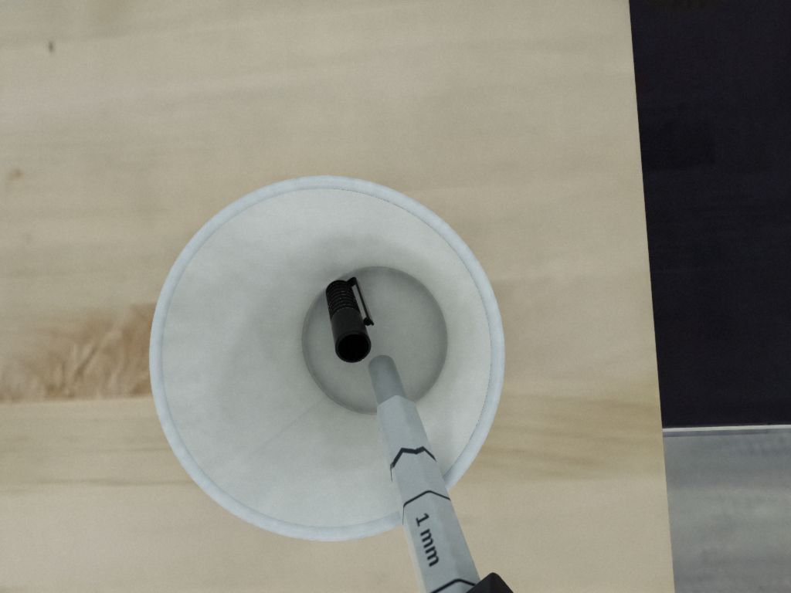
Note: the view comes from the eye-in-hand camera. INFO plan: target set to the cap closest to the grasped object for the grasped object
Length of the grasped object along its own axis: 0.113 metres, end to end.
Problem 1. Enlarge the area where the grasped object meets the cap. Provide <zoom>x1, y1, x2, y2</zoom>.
<zoom>280, 300, 430, 450</zoom>
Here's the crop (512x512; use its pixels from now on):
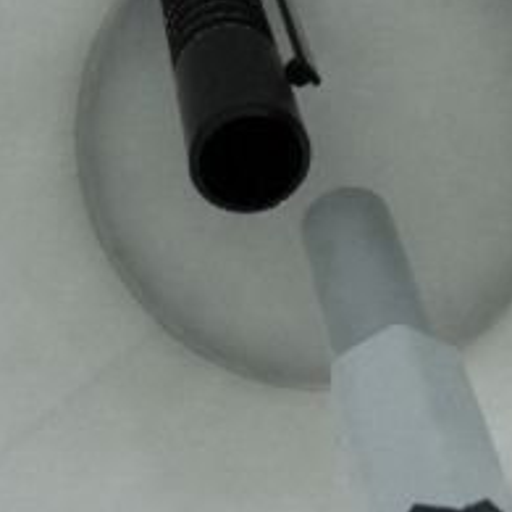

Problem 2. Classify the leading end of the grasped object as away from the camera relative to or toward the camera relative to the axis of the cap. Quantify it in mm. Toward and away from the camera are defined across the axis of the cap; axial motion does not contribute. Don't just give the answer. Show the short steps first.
Leading end at (346, 229), cap at (251, 161)
Gap along the axis ≈ 13.4 mm
Pushed straight in, it lands at (323, 158)
Its miss has a component of 17.8 px away from the camera
Scale that way ≈ 8.65 px/mm
Offset = 17.8 / 8.65 = 2.1 mm
So: 2.1 mm away

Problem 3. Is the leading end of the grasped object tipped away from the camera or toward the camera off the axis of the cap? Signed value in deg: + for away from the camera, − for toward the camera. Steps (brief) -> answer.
If it were straight, the grasped object would be seen about 34° from end-on
It's seen about 29° from end-on
Its rear end leans 34 - 29 = 5° toward the camera, so its leading end points away from the camera
So: 5
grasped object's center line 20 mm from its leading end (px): (382, 342)
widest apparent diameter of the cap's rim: 104 px
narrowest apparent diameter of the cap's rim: 89 px
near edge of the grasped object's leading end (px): (335, 188)
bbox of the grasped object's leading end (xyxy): [299, 186, 393, 271]
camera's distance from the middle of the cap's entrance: 18.7 cm
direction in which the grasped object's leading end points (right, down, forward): [-0.17, -0.35, 0.92]
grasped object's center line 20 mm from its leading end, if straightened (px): (388, 356)
